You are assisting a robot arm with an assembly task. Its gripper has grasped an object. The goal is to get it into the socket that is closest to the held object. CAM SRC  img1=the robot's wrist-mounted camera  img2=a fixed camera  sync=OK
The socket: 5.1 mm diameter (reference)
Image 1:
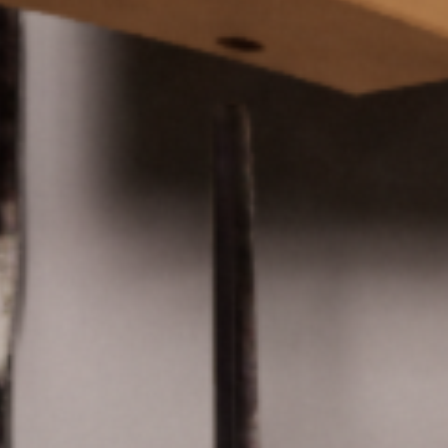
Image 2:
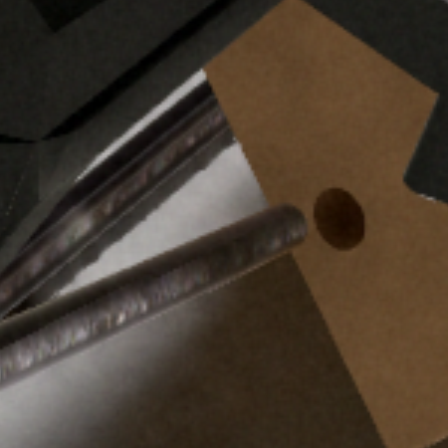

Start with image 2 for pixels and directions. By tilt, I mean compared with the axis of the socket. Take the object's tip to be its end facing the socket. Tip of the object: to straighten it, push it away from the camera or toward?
Toward
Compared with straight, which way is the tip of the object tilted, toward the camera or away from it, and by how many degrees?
Away from the camera, 17°
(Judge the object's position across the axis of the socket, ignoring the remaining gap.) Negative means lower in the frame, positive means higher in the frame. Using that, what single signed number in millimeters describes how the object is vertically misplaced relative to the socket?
+1.1 mm
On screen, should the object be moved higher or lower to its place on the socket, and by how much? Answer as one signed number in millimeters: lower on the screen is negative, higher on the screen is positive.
-1.1 mm
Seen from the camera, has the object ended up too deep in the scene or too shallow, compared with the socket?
Too shallow
